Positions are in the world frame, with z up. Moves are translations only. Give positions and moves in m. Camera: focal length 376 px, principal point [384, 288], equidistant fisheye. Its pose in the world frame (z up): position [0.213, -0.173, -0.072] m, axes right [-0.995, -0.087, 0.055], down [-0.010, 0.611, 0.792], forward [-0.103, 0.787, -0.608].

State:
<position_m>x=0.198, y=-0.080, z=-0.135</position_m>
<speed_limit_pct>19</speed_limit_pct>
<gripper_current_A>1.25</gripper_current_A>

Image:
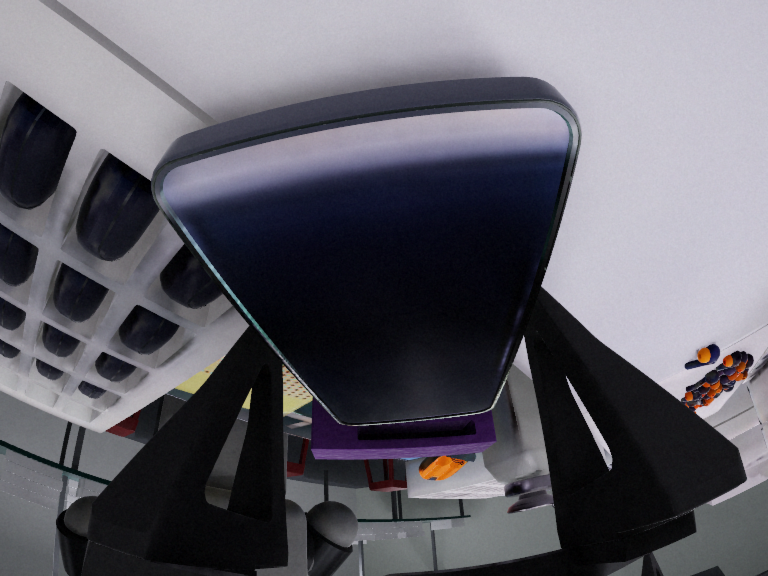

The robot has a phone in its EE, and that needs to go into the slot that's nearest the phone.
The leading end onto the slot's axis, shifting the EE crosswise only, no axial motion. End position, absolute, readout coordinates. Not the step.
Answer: x=0.187, y=-0.080, z=-0.142
